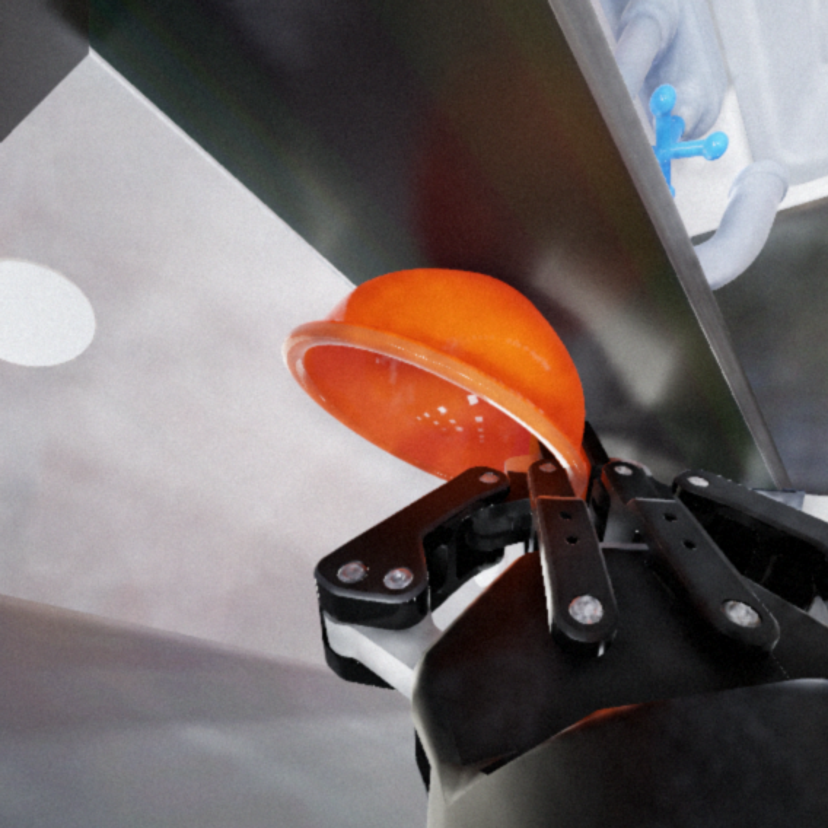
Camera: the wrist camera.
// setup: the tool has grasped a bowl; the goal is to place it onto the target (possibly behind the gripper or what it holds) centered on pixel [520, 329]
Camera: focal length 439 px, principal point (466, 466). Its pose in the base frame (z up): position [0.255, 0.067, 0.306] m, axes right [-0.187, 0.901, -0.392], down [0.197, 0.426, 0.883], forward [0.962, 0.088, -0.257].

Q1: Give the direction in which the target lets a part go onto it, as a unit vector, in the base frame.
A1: [0.00, 0.00, -1.00]
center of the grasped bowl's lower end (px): (488, 319)

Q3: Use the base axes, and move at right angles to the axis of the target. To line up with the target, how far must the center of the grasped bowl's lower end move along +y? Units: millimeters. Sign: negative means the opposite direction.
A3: 13
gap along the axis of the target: 3 mm

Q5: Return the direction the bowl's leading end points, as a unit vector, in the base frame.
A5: [0.01, 0.01, -1.00]
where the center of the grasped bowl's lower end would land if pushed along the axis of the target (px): (491, 313)
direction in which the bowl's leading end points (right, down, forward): [0.40, -0.88, 0.26]
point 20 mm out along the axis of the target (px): (500, 372)
